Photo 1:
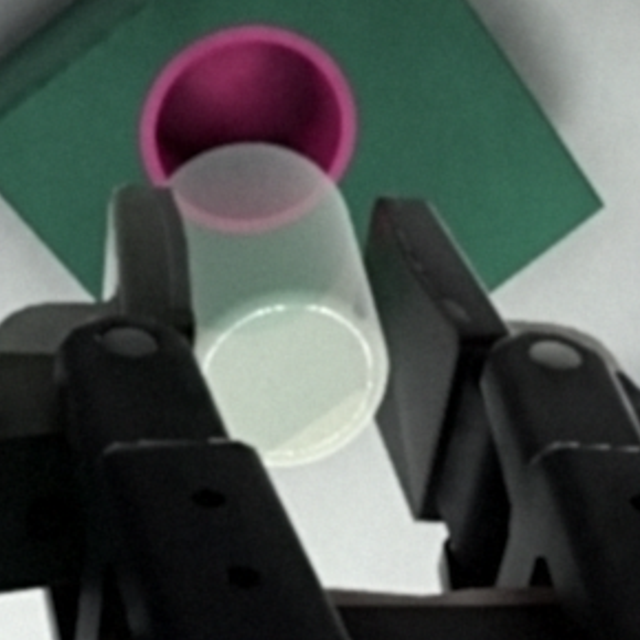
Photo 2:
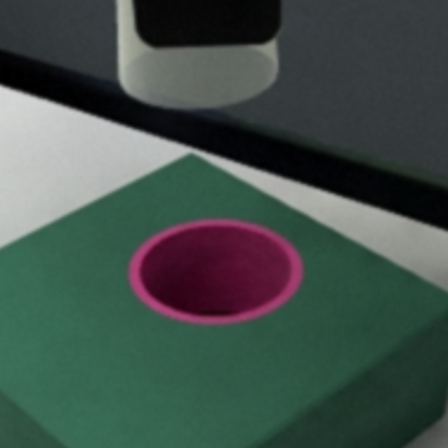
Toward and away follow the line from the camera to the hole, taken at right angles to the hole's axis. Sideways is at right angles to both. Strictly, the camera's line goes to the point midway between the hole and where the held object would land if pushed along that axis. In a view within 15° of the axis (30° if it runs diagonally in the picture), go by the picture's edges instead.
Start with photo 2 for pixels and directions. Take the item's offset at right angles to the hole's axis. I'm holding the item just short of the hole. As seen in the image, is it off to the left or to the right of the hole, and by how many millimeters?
To the left, 2.3 mm
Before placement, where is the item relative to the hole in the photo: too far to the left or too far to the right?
It's too far to the left.
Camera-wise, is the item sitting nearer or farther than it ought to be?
farther
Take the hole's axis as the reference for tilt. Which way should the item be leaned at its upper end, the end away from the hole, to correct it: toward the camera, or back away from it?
Toward the camera
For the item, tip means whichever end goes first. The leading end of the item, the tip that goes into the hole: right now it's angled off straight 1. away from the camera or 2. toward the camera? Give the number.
2
